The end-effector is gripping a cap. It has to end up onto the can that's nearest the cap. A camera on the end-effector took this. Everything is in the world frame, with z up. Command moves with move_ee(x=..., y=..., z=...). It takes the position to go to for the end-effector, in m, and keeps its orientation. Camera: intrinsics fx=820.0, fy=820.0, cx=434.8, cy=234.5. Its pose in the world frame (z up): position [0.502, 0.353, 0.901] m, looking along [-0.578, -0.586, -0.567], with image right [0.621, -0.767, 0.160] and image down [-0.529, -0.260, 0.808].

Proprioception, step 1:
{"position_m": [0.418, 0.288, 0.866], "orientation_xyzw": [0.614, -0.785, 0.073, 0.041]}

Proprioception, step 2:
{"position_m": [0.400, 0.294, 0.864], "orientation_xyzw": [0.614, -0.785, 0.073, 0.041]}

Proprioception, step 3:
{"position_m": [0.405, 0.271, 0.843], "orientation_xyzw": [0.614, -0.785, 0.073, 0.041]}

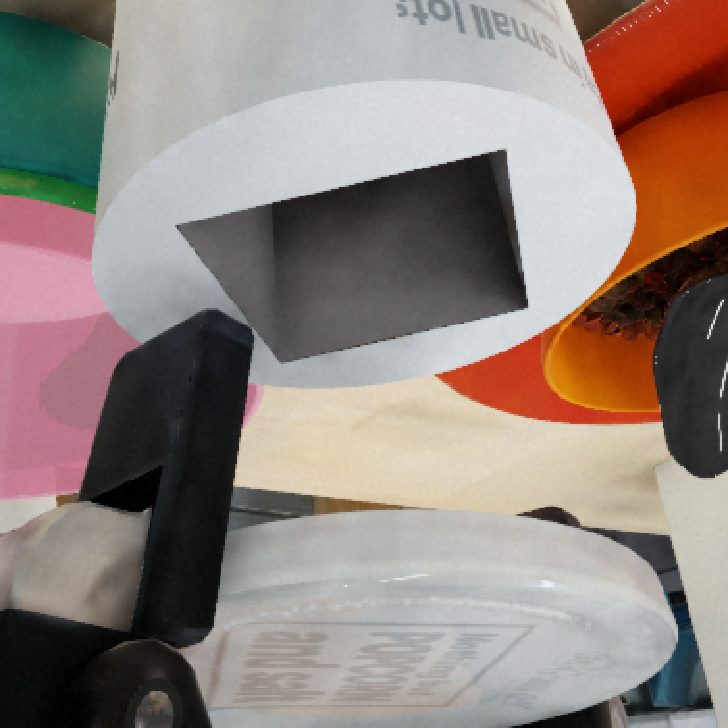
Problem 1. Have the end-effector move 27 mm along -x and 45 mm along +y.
move_ee(x=0.378, y=0.316, z=0.843)
